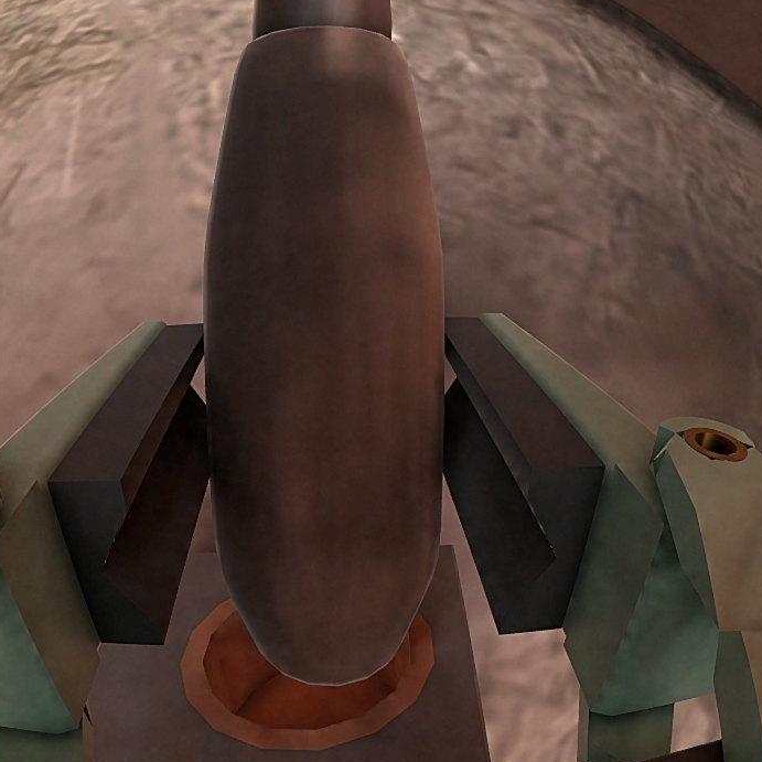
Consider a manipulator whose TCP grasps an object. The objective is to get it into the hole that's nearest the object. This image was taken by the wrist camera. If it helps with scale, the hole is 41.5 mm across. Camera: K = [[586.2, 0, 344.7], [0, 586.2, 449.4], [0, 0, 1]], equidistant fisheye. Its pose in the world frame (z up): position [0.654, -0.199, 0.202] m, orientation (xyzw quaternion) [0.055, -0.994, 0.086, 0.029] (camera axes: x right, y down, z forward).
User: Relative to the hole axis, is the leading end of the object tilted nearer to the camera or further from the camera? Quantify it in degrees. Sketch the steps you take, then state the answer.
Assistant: Leading end at (329, 639)
50 mm back along its center line: (325, 397)
If it were straight, that would be at (299, 397)
The difference has a component of 2.5 px nearer to the camera
At about 2.15 px/mm, that's 2.5 / 2.15 = 1.2 mm
Its tail end leans asin(1.2 / 50) = 1° that way, so its leading end points further from the camera
Answer: 1 deg further

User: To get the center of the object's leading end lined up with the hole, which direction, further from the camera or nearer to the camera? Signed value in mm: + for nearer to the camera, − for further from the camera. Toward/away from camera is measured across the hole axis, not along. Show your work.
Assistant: Leading end at (329, 639), hole at (305, 649)
Gap along the axis ≈ 2.7 mm
Pushed straight in, it lands at (330, 648)
Its miss has a component of 3.2 px nearer to the camera
Scale that way ≈ 3.39 px/mm
Offset = 3.2 / 3.39 = 0.9 mm
Answer: -0.9

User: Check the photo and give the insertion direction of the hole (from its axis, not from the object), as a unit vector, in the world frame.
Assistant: [-0.20, 0.81, -0.56]

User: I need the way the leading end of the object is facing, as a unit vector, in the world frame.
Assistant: [-0.12, 0.81, -0.57]

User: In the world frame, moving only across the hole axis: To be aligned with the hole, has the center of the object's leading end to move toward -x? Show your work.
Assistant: Move to the right ≈ -5.0 mm, along [-0.97, -0.25, 0.00]
Move further from the camera ≈ 0.9 mm, along [0.14, -0.54, -0.83]
x: -5.0 × -0.97 + 0.9 × 0.14 = 5.0 mm
Answer: no

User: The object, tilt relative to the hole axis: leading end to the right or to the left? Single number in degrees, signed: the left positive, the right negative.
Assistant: 4

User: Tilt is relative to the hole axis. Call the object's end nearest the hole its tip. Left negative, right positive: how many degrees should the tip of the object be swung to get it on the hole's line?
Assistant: 4°

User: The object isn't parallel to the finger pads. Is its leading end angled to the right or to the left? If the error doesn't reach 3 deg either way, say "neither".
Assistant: neither
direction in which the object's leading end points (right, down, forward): [0.00, 0.90, 0.43]
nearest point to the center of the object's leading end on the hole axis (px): (303, 639)
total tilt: 5 deg
